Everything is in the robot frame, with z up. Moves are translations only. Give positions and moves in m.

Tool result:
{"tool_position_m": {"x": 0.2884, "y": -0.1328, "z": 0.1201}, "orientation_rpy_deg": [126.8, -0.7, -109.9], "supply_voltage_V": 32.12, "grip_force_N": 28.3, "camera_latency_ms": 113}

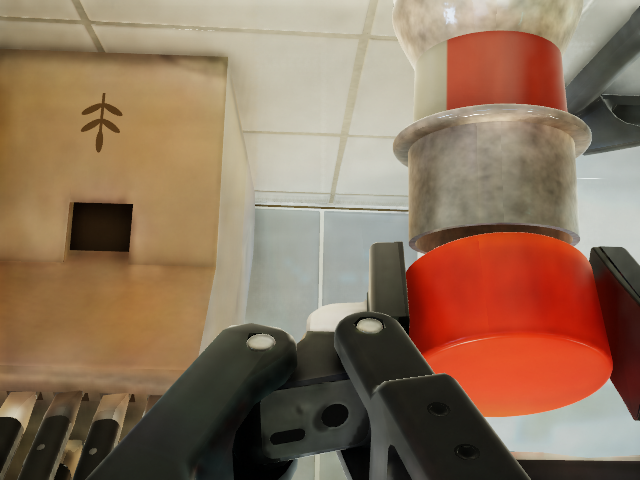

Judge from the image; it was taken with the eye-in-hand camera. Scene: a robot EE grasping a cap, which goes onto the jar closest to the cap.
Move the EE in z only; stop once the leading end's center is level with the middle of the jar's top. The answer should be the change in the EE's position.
{"x": 0.0000, "y": 0.0000, "z": -0.0090}
